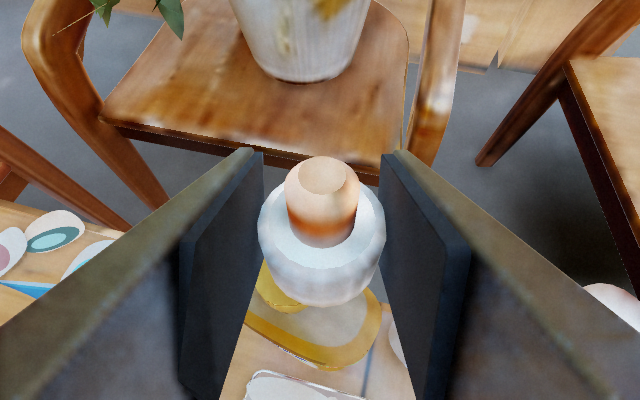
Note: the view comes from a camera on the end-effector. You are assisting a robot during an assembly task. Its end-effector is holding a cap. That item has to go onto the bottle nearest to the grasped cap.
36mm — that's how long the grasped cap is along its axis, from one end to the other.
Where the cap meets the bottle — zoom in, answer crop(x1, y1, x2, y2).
crop(170, 130, 430, 390)
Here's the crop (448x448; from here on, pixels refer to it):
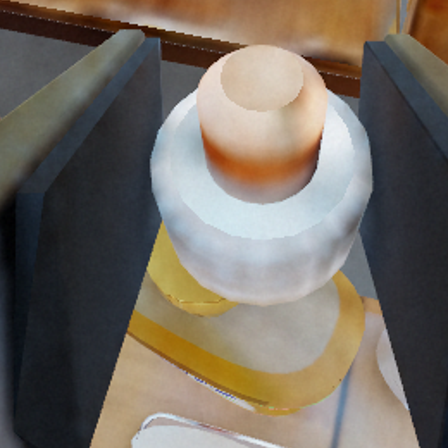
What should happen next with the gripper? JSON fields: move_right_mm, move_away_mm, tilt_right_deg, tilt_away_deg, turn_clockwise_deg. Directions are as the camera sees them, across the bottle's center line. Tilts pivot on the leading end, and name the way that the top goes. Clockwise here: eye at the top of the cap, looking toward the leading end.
{"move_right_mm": -12.2, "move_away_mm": 6.1, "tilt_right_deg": -2, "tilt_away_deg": -5, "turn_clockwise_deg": 0}
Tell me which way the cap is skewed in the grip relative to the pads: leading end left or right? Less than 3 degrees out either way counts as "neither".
neither
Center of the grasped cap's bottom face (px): (262, 209)
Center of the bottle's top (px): (201, 242)
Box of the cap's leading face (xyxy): [168, 129, 357, 305]
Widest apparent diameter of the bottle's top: 118 px
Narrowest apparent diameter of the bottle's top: 111 px
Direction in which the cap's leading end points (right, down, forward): [0.01, 0.54, 0.84]
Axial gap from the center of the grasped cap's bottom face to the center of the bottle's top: 32 mm
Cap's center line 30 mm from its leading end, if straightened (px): (260, 128)
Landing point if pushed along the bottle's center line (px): (263, 258)
